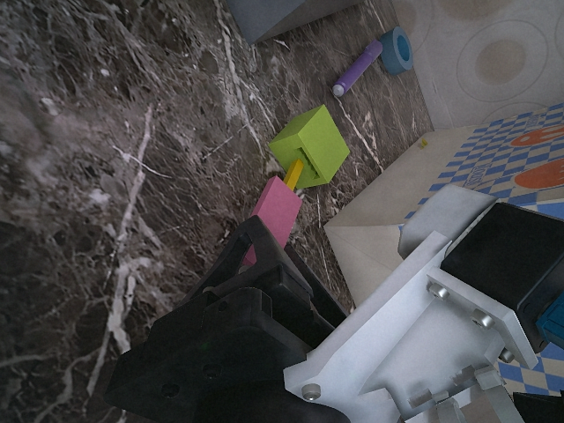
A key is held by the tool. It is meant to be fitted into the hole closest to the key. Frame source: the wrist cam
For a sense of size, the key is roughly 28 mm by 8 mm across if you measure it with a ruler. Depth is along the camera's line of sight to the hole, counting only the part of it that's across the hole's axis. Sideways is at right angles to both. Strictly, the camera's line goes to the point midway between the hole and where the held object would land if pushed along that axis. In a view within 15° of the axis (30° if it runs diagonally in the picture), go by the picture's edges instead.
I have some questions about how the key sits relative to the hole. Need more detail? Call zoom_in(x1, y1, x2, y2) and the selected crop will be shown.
zoom_in(210, 110, 330, 230)
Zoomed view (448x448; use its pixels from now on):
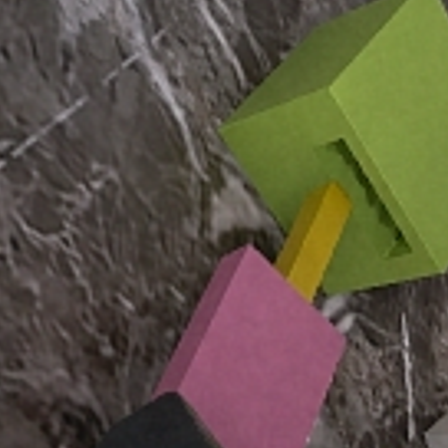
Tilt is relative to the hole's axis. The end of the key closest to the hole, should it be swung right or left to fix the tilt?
It should be swung right.
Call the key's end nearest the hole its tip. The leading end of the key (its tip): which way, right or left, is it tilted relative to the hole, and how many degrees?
Left, 11°
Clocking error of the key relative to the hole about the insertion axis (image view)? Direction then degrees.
CCW 6 deg
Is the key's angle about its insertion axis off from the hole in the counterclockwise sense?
Yes.
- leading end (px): [334, 190]
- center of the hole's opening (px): [363, 201]
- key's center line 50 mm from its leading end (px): [253, 373]
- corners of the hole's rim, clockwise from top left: [311, 148], [343, 137], [414, 252], [382, 259]
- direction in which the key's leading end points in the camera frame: [0.32, -0.75, 0.57]
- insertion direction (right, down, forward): [0.50, -0.67, 0.55]
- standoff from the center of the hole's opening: 1 mm
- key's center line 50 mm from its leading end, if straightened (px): [203, 349]
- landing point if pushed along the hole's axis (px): [337, 186]
